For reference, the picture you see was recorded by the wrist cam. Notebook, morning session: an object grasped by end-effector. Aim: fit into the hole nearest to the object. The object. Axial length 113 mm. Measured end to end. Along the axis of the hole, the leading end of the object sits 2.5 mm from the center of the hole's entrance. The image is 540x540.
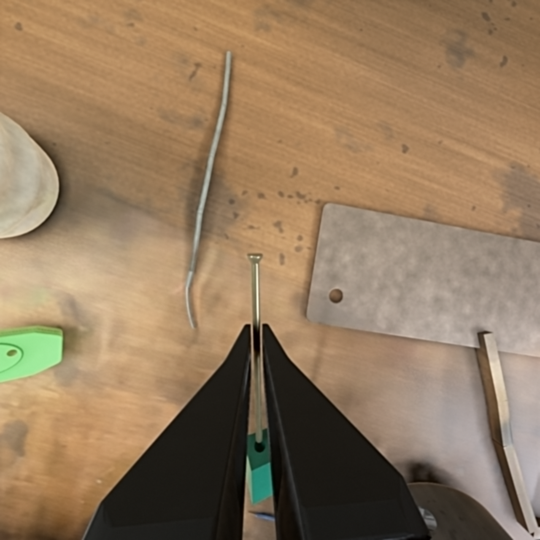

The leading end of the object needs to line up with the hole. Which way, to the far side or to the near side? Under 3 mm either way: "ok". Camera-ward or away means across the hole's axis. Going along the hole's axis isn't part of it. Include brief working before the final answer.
Leading end at (259, 439), hole at (259, 445)
Gap along the axis ≈ 2.5 mm
Pushed straight in, it lands at (259, 442)
Its miss has a component of 3.1 px to the far side
Scale that way ≈ 1.84 px/mm
Offset = 3.1 / 1.84 = 1.7 mm
Answer: ok
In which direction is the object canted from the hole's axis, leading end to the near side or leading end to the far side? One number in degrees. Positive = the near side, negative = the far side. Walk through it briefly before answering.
Leading end at (259, 439)
50 mm back along its center line: (257, 368)
If it were straight, that would be at (257, 371)
The difference has a component of 3.0 px to the far side
At about 1.4 px/mm, that's 3.0 / 1.4 = 2.1 mm
Its rear end leans asin(2.1 / 50) = 2° that way, so its leading end points to the near side
Answer: 2
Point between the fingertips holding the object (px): (256, 332)
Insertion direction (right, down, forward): [0.00, 0.96, 0.28]
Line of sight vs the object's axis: 36°
